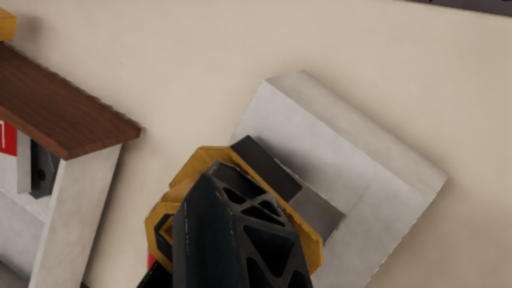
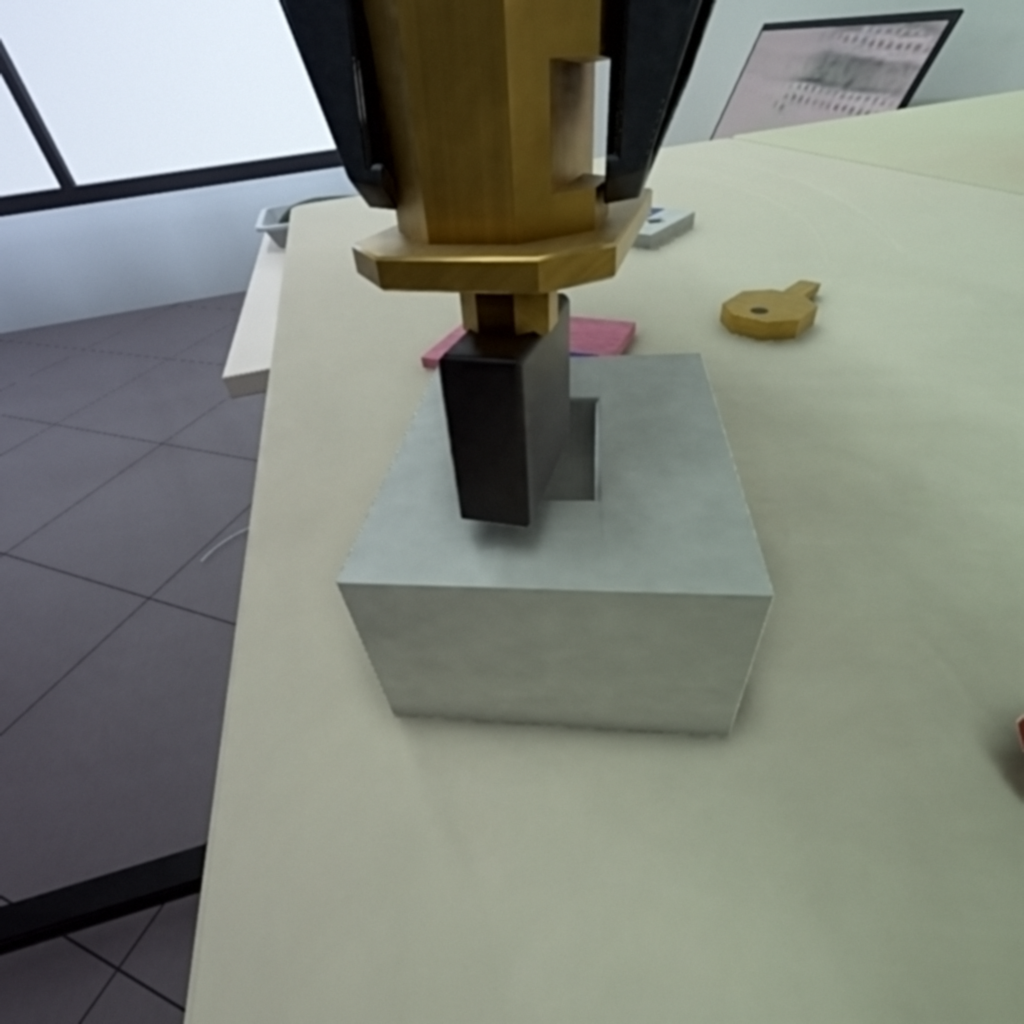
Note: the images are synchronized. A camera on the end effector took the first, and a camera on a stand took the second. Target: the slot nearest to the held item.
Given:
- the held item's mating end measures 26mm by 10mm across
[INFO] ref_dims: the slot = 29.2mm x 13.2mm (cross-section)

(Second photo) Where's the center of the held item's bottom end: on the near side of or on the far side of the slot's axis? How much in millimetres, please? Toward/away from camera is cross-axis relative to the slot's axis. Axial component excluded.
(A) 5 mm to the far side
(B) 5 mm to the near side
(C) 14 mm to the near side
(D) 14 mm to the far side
C
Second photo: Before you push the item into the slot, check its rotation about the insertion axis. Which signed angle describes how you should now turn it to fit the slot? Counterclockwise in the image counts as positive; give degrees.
+10°
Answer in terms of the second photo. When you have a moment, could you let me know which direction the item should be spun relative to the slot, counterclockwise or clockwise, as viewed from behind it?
Counterclockwise
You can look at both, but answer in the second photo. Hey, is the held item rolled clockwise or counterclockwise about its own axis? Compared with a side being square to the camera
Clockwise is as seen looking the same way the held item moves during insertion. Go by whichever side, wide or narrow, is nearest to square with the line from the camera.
Clockwise
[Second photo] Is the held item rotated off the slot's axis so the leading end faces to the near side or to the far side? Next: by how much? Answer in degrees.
4 deg to the near side
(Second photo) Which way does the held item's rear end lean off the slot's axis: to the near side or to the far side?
Far side
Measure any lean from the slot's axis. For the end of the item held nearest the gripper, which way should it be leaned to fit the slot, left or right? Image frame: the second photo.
left
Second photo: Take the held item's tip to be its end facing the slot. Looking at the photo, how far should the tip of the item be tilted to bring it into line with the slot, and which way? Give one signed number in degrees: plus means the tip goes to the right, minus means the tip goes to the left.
2°
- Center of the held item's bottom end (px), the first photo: (268, 169)
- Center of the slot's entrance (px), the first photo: (299, 202)
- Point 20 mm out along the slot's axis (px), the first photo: (274, 222)
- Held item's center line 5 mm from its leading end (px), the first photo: (262, 174)
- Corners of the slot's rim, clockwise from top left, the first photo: (275, 160), (346, 215), (324, 245), (256, 191)
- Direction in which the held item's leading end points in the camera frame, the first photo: [0.41, -0.27, 0.87]
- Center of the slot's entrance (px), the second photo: (557, 442)
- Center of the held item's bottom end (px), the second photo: (519, 475)
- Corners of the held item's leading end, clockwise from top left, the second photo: (512, 431), (570, 436), (529, 533), (456, 523)
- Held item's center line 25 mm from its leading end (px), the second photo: (509, 302)
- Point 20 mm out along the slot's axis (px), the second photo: (552, 329)
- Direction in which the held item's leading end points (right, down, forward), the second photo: [0.06, 0.80, 0.59]
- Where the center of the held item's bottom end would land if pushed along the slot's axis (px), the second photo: (521, 496)
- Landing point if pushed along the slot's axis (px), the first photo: (273, 166)
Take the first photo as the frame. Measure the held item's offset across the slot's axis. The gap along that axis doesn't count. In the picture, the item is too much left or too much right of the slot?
Too much left
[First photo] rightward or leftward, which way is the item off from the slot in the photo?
leftward
